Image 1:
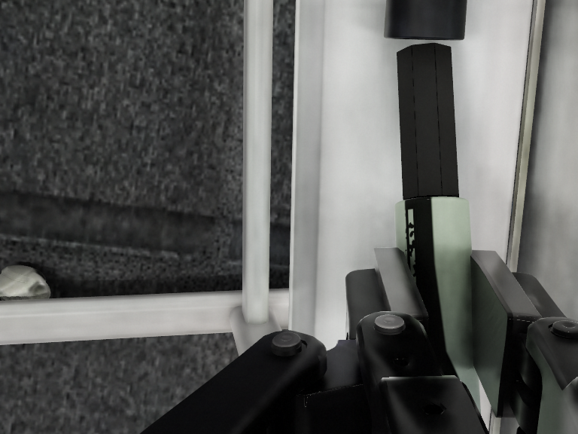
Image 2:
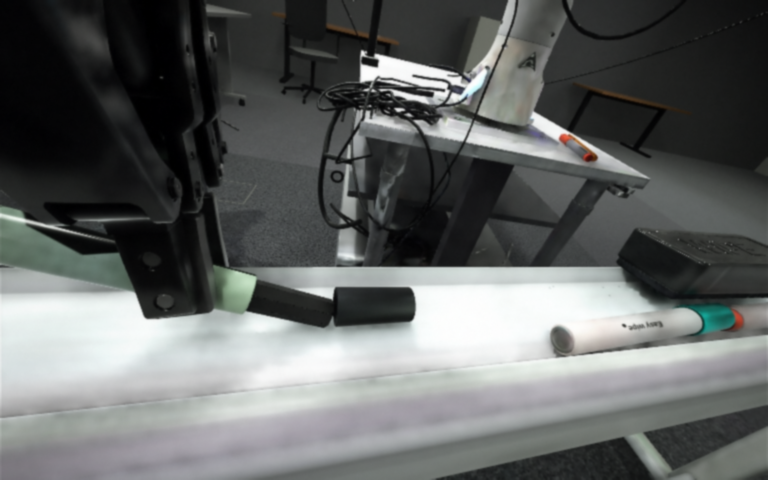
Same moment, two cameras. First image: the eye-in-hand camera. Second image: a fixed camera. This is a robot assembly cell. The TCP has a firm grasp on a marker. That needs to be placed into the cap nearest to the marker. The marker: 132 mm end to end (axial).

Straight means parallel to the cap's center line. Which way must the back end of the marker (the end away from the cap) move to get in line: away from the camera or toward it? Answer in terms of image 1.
Away from the camera
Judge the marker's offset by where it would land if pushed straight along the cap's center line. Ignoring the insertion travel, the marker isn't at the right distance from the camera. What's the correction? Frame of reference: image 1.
Bring it closer to the camera.
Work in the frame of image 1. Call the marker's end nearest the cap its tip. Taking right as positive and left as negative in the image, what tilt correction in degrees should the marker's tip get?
7°
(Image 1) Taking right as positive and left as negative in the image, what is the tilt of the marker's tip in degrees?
-7°
